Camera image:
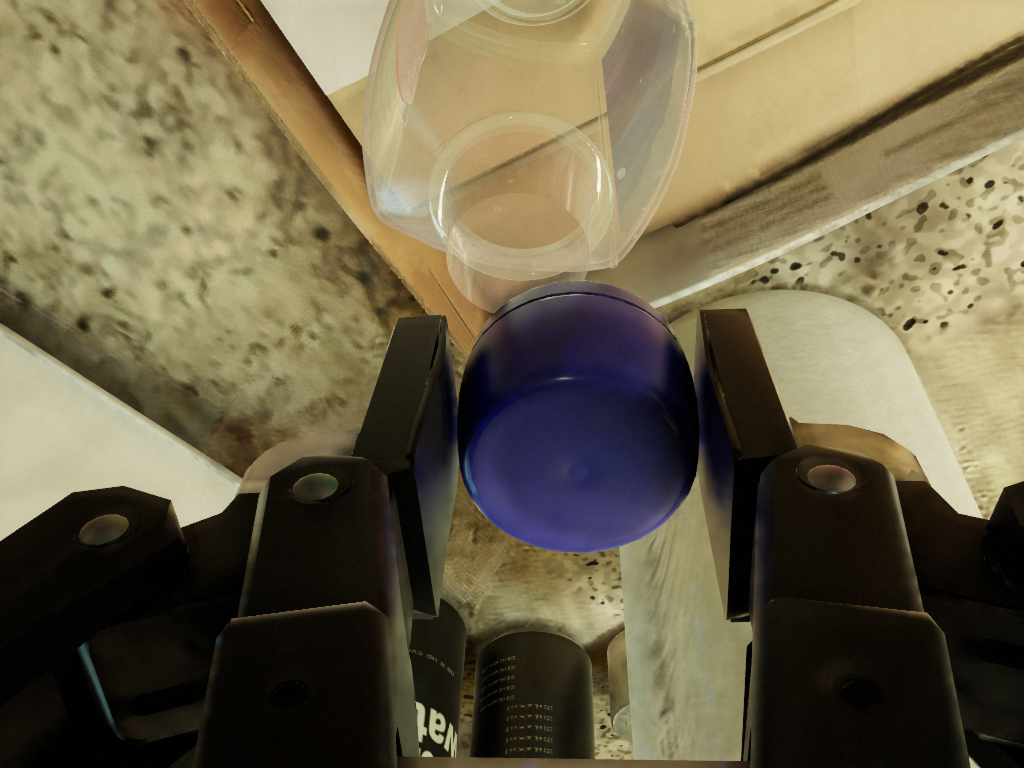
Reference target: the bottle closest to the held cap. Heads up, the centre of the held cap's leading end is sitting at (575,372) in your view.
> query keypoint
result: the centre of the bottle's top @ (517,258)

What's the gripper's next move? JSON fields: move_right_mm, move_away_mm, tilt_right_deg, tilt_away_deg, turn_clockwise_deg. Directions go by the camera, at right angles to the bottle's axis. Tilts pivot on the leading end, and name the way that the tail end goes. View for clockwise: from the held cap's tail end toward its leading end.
{"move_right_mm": -8.7, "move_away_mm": -2.6, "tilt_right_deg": 0, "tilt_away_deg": 5, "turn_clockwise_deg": 0}

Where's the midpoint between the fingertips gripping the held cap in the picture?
(577,369)

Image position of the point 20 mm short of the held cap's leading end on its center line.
(578,463)

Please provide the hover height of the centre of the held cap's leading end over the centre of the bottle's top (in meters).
0.0255 m

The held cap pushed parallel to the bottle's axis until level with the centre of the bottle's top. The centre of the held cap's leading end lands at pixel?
(572,273)

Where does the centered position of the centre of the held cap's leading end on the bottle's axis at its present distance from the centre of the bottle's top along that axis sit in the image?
(512,357)

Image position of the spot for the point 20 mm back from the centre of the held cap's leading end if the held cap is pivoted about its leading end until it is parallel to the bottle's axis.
(578,474)
